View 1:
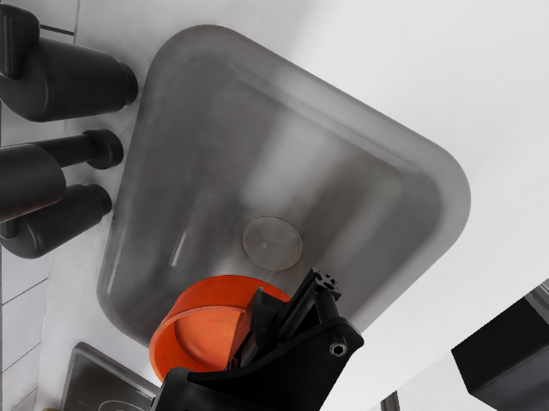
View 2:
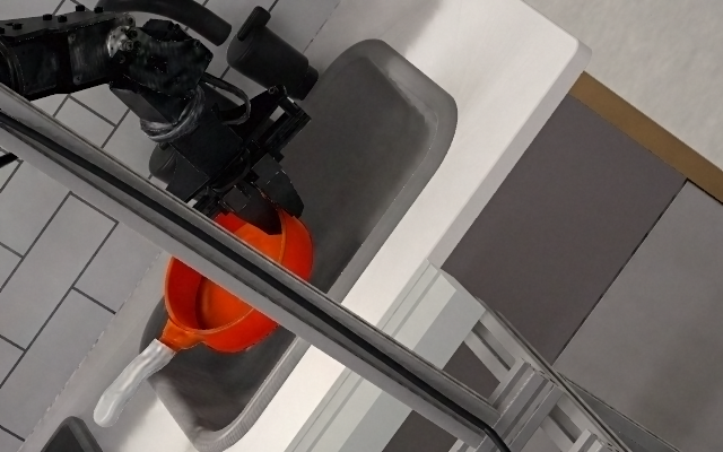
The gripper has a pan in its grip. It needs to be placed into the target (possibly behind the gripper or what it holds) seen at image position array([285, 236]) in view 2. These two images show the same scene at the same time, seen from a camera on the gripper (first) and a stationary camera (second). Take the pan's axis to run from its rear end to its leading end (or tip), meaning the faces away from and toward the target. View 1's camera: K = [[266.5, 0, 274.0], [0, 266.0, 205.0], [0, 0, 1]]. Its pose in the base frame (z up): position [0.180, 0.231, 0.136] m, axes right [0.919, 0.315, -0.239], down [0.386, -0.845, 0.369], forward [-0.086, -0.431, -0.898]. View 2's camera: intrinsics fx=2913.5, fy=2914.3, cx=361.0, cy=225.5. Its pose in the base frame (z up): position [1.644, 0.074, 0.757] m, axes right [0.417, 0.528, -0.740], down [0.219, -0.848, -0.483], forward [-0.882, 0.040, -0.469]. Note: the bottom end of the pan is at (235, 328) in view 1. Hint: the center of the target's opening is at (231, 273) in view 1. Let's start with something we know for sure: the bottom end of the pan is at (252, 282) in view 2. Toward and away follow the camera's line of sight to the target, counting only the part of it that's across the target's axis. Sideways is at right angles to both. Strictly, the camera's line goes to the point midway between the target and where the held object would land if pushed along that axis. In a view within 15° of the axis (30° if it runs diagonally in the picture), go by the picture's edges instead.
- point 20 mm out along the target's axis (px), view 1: (218, 294)
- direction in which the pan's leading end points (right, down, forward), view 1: [0.02, -0.41, 0.91]
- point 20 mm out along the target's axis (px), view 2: (259, 219)
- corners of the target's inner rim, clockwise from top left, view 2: (351, 38), (450, 120), (214, 449), (135, 341)
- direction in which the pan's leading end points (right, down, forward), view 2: [0.61, 0.46, 0.65]
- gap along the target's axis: 11 mm
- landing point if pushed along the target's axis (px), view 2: (266, 290)
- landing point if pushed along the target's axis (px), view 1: (241, 316)

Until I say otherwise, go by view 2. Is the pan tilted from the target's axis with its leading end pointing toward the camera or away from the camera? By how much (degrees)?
away, 13°

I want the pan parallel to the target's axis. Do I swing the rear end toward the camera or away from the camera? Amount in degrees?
away, 13°

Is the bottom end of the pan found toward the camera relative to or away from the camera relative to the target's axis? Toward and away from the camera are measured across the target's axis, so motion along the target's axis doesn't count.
toward

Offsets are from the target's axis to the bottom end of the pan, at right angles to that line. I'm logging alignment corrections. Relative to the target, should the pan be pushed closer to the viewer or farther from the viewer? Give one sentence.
It should be pushed farther from the viewer.

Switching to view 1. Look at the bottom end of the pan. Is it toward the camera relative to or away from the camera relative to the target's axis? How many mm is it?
away, 30 mm

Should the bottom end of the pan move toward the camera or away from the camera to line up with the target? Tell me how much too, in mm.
toward, 30 mm
